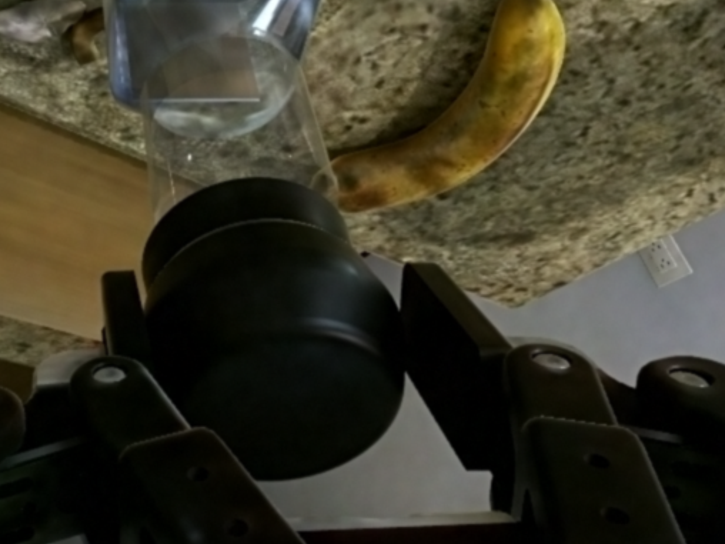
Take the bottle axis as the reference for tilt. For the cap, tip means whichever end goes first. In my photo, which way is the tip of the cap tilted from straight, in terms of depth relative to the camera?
Away from the camera
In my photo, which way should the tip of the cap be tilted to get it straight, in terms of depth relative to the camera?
Toward the camera
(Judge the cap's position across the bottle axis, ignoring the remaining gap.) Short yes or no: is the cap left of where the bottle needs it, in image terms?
Yes
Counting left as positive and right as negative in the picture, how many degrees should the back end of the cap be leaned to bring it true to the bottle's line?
3°
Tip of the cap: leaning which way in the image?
Left
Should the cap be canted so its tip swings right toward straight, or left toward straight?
Right
